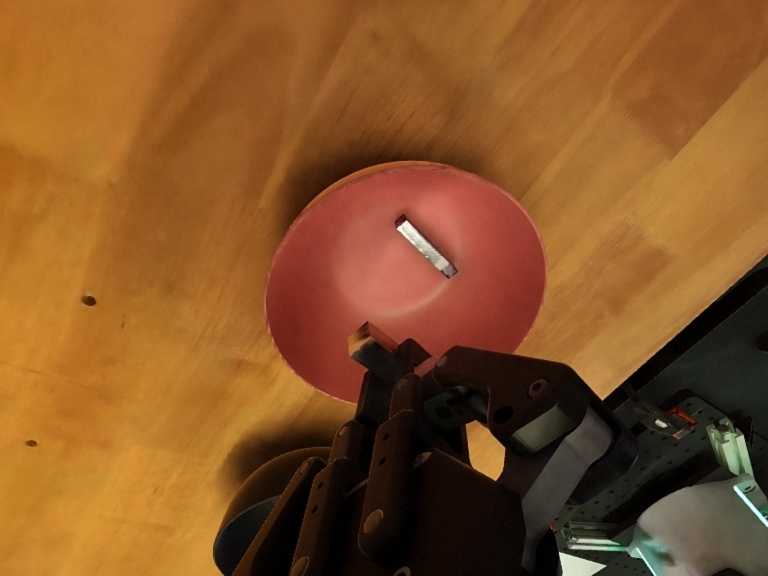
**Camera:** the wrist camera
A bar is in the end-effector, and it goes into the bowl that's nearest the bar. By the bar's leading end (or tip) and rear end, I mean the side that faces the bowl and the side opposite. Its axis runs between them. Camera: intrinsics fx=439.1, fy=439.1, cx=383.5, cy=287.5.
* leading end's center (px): (401, 362)
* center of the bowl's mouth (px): (410, 308)
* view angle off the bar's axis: 43°
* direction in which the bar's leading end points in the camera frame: [-0.13, -0.53, 0.84]
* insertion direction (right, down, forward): [-0.15, -0.53, 0.84]
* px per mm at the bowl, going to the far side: 1.3
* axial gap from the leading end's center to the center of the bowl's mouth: 59.2 mm
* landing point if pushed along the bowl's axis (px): (383, 293)
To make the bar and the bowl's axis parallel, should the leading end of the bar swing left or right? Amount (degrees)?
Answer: left, 1°
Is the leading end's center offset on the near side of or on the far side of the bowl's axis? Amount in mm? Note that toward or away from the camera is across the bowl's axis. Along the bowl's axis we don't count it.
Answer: near side, 15.9 mm
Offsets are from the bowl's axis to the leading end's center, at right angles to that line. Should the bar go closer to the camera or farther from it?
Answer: Farther
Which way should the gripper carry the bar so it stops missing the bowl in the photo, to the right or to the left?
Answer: It should carry it to the right.
